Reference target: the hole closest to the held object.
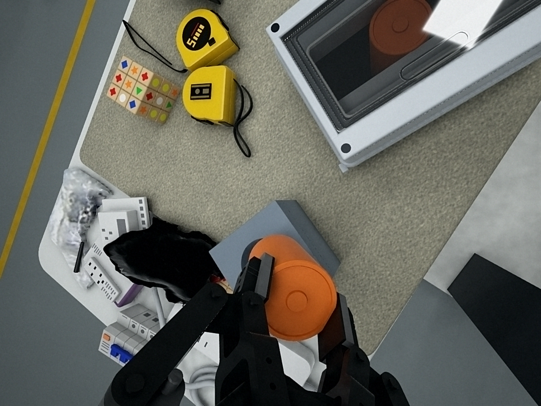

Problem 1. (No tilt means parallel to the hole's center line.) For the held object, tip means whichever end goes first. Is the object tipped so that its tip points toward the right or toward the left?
Its tip points toward the left.
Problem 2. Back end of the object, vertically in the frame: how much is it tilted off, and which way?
3.7°, down
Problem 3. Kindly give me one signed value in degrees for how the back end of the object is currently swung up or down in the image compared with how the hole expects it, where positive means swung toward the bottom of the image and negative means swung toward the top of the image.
+3.7°
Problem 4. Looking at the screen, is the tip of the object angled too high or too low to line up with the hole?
Too high
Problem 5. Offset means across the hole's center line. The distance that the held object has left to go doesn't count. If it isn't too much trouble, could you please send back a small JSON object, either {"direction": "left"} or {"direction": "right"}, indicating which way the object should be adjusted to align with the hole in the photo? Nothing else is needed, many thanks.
{"direction": "left"}
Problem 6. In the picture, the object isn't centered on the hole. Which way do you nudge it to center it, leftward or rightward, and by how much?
Leftward, 23 mm
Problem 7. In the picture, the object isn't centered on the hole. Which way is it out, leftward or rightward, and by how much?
Rightward, 23 mm
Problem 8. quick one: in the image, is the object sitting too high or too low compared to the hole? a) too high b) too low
a
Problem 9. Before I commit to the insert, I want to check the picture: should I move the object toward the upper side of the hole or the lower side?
Move it toward the lower side in the picture.
